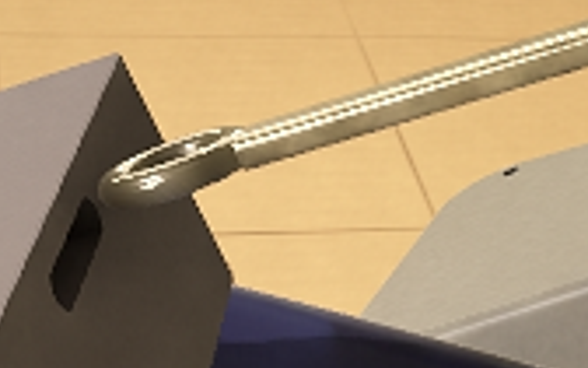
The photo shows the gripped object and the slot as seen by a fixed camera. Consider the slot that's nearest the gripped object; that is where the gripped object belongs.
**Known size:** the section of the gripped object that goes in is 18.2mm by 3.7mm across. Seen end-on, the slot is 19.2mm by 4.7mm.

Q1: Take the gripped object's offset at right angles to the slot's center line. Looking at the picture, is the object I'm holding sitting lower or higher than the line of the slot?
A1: higher

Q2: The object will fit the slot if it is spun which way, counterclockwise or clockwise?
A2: counterclockwise

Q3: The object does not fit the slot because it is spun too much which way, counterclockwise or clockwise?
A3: clockwise

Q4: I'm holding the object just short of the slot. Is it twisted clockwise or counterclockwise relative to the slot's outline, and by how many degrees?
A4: Clockwise, 14 degrees.

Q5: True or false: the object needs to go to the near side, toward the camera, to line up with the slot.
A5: True
